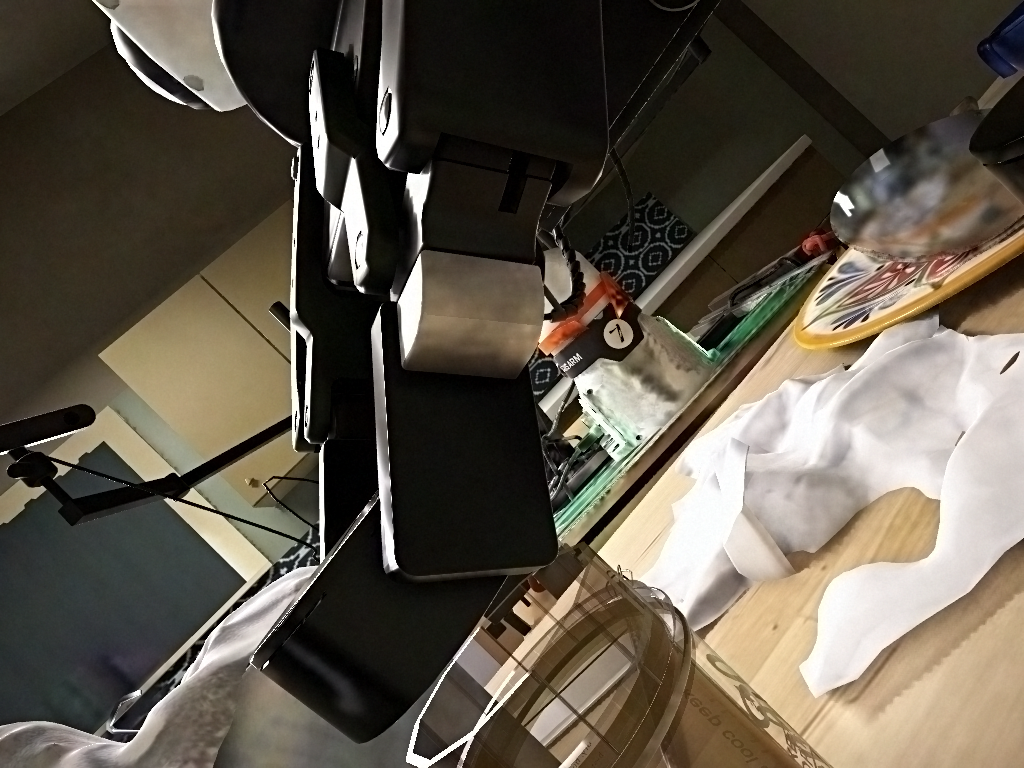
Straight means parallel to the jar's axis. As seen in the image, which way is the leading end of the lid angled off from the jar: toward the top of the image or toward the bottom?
top
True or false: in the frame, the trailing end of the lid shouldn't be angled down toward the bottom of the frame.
True
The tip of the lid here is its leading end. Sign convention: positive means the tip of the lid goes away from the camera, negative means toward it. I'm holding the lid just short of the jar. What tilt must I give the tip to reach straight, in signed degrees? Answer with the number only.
-4
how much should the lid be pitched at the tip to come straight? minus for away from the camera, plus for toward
+4°
